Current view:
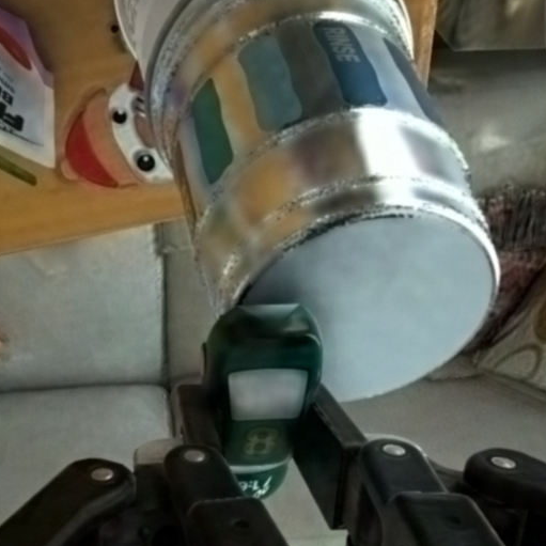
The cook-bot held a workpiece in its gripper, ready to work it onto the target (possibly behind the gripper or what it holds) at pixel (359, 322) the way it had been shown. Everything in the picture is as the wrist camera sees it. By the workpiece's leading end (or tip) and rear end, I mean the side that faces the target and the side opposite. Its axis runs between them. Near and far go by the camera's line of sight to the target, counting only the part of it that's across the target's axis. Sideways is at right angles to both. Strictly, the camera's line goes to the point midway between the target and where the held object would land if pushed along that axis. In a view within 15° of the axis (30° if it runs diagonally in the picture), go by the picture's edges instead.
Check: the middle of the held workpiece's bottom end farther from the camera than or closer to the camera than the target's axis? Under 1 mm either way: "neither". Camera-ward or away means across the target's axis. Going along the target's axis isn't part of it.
Farther

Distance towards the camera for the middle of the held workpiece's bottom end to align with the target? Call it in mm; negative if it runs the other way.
12.9

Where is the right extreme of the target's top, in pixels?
(502, 282)

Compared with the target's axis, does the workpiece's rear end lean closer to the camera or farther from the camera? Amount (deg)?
1° farther

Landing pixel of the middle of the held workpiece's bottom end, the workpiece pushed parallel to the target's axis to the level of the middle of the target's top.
(242, 387)

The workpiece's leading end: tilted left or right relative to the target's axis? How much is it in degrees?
0°

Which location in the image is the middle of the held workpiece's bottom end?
(244, 399)

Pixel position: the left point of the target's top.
(230, 357)

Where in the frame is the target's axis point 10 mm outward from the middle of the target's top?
(370, 351)

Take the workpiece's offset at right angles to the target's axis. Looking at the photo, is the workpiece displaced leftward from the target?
Yes

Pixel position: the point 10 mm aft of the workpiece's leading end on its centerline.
(249, 430)

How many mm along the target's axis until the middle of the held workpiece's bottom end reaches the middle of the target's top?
4.3 mm

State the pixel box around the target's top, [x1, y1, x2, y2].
[229, 208, 502, 405]

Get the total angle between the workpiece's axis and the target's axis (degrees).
1
